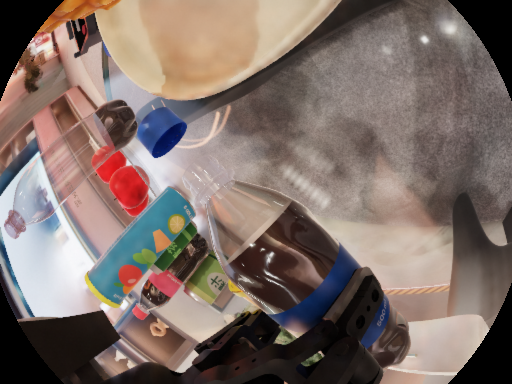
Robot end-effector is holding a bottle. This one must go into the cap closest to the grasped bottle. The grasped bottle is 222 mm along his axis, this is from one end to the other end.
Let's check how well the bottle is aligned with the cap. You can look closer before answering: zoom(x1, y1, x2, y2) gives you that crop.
zoom(80, 70, 290, 280)
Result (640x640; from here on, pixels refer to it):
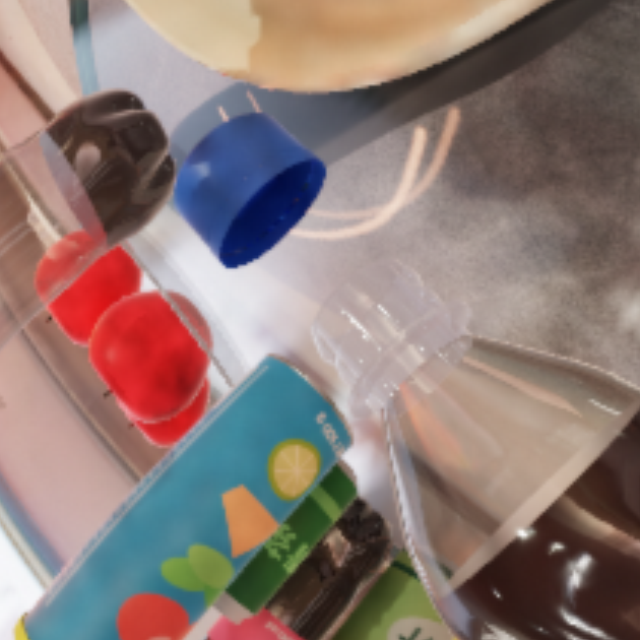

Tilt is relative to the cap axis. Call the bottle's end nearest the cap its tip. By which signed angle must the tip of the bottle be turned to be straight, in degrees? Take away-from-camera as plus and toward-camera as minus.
-14°

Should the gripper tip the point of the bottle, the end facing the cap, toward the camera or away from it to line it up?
Toward the camera

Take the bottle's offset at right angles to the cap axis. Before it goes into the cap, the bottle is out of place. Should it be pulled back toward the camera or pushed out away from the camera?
Pulled back

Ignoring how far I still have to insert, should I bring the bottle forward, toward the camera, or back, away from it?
I should bring it forward.

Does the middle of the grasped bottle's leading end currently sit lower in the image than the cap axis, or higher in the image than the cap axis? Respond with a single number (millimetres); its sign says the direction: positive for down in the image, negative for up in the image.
0.6

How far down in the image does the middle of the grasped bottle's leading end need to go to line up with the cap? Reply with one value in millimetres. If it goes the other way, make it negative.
-0.6

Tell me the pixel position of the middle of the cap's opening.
(262, 203)

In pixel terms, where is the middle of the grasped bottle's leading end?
(357, 302)

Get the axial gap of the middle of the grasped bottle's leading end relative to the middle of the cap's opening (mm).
31.0

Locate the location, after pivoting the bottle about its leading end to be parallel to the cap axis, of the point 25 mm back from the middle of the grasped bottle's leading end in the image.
(440, 382)

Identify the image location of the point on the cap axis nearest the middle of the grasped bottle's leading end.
(357, 298)

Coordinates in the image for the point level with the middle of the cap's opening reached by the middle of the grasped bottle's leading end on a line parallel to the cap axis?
(263, 208)
